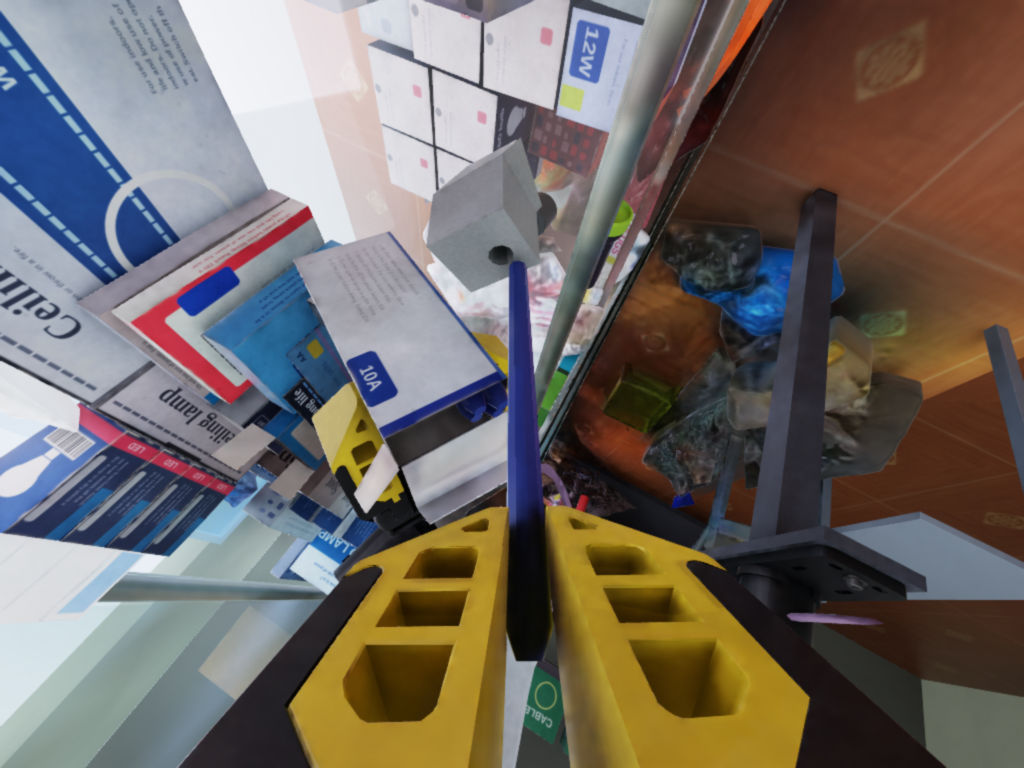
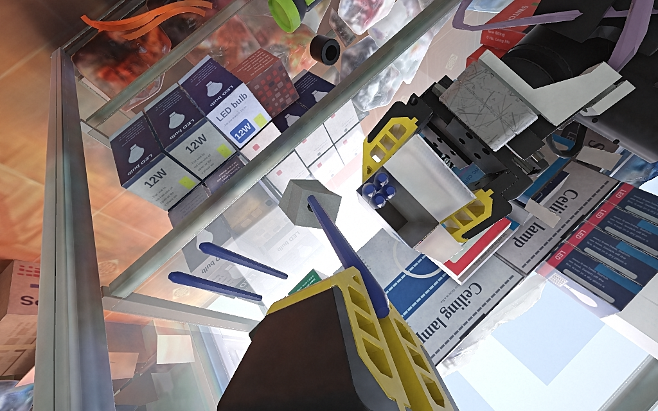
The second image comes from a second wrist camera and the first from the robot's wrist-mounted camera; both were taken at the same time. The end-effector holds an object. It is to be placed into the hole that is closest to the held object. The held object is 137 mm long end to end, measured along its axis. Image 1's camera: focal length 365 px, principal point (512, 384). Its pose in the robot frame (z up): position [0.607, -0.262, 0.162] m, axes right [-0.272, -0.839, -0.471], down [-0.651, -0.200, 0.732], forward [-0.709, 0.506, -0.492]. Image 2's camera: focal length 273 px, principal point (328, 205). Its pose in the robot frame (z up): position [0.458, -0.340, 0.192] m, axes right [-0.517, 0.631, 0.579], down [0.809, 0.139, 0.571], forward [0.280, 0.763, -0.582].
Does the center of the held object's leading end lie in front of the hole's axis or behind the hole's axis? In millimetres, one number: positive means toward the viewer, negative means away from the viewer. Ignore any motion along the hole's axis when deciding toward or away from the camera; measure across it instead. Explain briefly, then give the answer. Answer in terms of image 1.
Image 1: leading end at (517, 268), hole at (501, 255)
Image 2: leading end at (311, 199), hole at (313, 206)
Let g be the gap along the axis, d the offset away from image 1's camera, and s the offset to the right in image 1
s ≈ 7.2 mm
In image 1 it looks 5.2 mm out along the axis: 0.68 g + 0.73 d - 0.02 s = 5.2
In image 2 it looks -3.6 mm across the axis (down is positive): -1.0 d - 0.06 s = -3.6
Solving: g = 4.5 mm, d = 3.2 mm
=> -3.2
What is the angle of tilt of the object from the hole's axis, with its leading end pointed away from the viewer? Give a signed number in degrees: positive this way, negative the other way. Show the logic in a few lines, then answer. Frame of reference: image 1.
Leading end at (517, 268)
50 mm back along its center line: (520, 354)
If it were straight, that would be at (521, 366)
The difference has a component of 10.8 px toward the viewer
At about 1.43 px/mm, that's 10.8 / 1.43 = 7.6 mm
Its tail end leans asin(7.6 / 50) = 9° that way, so its leading end points away from the viewer
=> 9
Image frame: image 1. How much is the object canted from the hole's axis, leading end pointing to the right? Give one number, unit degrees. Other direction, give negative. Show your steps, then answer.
Leading end at (517, 268)
50 mm back along its center line: (520, 354)
If it were straight, that would be at (521, 366)
The difference has a component of 0.8 px to the left
At about 2.74 px/mm, that's 0.8 / 2.74 = 0.3 mm
Its tail end leans asin(0.3 / 50) = 0° that way
=> 0
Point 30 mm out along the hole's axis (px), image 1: (501, 310)
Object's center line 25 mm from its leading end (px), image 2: (318, 210)
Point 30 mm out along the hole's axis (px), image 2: (325, 215)
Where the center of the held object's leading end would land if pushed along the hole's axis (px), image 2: (310, 198)
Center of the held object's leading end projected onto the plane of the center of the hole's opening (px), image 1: (517, 261)
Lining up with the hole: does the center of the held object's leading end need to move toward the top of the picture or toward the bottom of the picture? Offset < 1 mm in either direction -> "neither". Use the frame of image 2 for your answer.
Down
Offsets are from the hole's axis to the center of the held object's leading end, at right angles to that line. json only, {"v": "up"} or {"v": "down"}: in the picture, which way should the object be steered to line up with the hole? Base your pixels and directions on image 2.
{"v": "down"}
